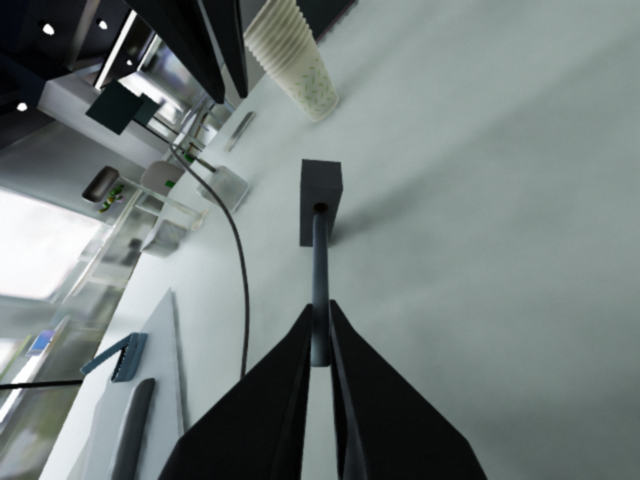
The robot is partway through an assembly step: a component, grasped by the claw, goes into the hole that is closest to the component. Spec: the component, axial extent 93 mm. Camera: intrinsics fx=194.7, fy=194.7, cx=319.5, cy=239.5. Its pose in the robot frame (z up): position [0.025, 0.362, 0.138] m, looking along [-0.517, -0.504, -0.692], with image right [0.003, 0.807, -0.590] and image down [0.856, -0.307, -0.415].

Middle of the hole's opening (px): (320,207)
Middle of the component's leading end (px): (320,216)
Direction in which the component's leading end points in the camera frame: [0.00, -0.83, 0.56]
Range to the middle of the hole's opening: 14.0 cm
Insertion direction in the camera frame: [0.00, -0.86, 0.52]
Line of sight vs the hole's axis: 49°
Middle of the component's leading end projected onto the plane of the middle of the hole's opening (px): (320,215)
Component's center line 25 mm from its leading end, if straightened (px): (320,246)

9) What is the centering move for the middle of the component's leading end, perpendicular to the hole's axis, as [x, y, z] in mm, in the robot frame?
[0.0, 5.3, 6.6]

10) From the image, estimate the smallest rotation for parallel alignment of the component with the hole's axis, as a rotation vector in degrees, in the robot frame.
[0, 2, -1]

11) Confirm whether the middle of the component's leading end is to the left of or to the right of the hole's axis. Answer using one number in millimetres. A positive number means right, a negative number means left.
-0.4

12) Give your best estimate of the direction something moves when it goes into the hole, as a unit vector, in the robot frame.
[-1.00, 0.00, 0.00]

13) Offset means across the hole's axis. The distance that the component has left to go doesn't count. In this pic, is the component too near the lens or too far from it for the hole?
Too far

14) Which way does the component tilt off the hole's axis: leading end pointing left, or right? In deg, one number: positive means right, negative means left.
0

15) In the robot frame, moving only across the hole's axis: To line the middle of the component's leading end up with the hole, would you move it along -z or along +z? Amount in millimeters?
+z, 6.6 mm

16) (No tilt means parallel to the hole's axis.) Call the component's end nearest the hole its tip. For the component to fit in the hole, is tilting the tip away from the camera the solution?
No

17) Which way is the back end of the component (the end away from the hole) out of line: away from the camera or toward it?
Toward it
